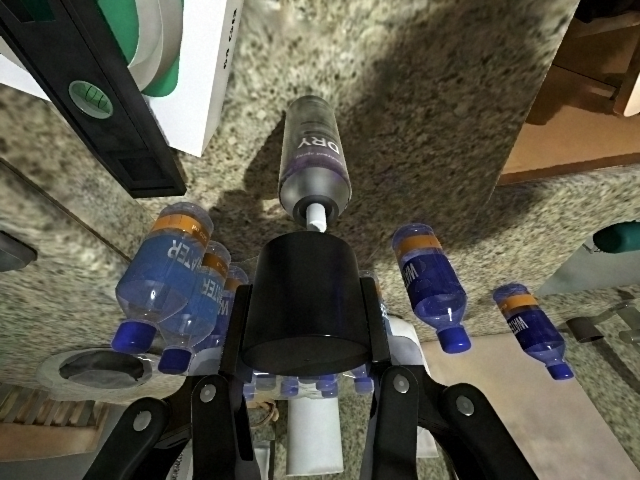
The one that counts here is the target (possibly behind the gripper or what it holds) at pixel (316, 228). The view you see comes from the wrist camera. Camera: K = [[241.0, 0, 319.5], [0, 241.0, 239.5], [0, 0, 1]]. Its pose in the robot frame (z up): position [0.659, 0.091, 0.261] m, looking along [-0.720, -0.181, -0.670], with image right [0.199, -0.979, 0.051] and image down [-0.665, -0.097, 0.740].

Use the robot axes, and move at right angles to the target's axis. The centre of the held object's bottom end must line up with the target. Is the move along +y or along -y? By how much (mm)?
-y, 6.1 mm

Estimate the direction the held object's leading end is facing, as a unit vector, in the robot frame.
[0.00, -0.01, -1.00]

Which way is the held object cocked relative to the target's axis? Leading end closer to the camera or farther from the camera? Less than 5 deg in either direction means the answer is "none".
none

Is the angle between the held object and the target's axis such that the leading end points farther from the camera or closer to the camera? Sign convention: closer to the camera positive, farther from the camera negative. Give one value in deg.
0

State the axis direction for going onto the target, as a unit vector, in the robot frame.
[0.00, 0.00, -1.00]

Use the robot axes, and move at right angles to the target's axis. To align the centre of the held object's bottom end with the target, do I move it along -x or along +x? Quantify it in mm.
+x, 0.1 mm
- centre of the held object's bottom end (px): [307, 264]
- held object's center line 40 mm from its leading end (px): [307, 342]
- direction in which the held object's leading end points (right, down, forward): [-0.04, -0.74, 0.67]
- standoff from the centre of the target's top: 27.4 mm
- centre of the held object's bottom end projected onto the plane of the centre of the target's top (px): [306, 227]
